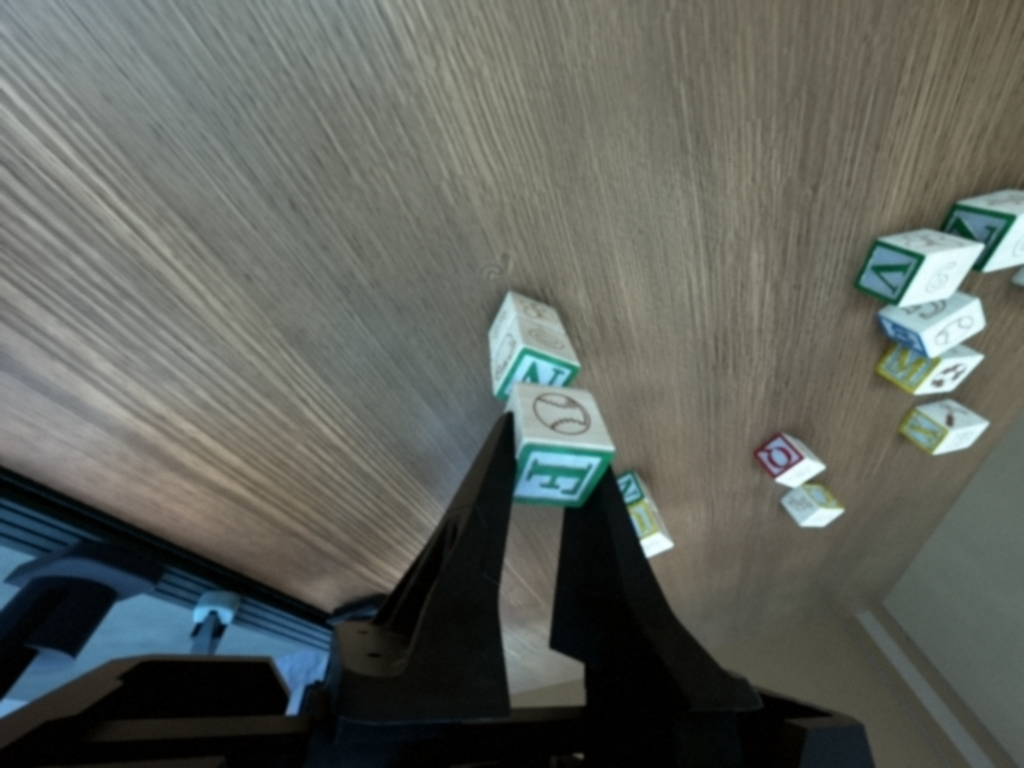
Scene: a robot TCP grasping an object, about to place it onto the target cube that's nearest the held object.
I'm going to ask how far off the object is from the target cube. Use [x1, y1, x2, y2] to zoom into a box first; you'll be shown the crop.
[410, 260, 630, 480]
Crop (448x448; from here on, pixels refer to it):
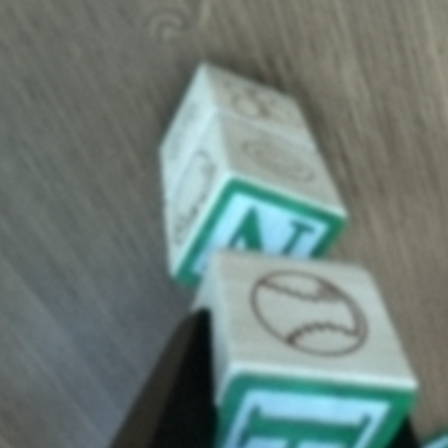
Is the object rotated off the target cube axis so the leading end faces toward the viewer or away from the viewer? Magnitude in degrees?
0 degrees
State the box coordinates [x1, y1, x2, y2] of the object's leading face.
[175, 243, 367, 374]
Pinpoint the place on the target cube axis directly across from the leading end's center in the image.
(279, 329)
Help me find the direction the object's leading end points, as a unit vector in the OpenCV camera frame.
[-0.10, -0.62, 0.78]
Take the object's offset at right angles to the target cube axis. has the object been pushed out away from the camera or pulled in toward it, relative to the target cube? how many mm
pulled in toward the camera, 5 mm
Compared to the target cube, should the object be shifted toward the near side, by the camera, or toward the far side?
Toward the far side, 5 mm.
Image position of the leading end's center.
(267, 314)
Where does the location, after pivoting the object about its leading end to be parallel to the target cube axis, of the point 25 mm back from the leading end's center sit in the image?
(294, 421)
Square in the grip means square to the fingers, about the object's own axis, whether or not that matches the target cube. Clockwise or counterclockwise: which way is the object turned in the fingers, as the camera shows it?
counterclockwise
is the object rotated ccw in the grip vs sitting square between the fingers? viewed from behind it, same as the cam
yes
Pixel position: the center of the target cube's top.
(258, 250)
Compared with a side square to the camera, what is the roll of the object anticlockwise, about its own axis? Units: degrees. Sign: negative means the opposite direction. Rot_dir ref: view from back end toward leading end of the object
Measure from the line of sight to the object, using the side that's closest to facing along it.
-27
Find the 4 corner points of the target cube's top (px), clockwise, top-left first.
(229, 177), (348, 219), (283, 312), (171, 280)
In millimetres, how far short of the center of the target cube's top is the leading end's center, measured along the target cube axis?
25 mm
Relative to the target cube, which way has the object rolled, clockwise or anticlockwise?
Anticlockwise
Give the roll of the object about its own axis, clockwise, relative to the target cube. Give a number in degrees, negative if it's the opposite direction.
-11
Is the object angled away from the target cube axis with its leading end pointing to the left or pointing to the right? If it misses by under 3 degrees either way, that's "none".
none
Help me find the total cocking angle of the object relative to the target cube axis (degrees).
1 degree
